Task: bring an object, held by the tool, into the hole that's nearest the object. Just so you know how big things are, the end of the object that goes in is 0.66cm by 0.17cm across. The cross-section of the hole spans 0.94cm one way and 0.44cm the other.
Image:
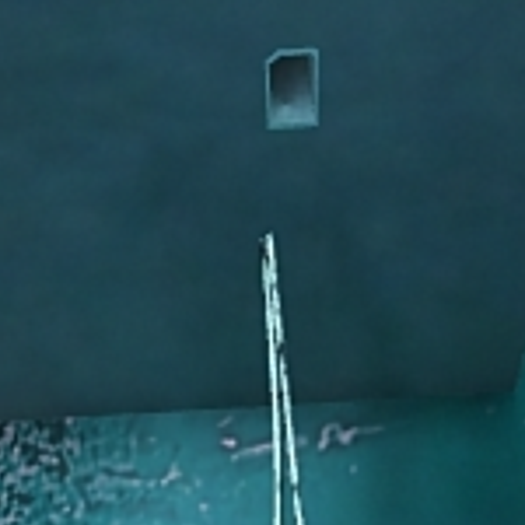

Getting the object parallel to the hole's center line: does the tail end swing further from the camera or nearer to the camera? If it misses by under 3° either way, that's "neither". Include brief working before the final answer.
If it were straight, the object would be seen about 53° from end-on
It's seen about 69° from end-on
Its tail end leans 69 - 53 = 16° further from the camera, so its leading end points nearer to the camera
Answer: nearer
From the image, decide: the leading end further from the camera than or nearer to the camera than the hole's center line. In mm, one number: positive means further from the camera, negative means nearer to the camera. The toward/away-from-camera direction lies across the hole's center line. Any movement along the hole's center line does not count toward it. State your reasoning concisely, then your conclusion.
Leading end at x=267, y=245, hole at x=292, y=89
Gap along the axis ≈ 19.1 mm
Pushed straight in, it lands at x=257, y=89
Its miss has a component of 2.9 px nearer to the camera
Scale that way ≈ 7.28 px/mm
Offset = 2.9 / 7.28 = 0.4 mm
Answer: -0.4
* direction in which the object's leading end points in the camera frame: [-0.06, -0.98, 0.17]
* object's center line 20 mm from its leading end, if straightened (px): x=279, y=434
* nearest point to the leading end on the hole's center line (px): x=304, y=245
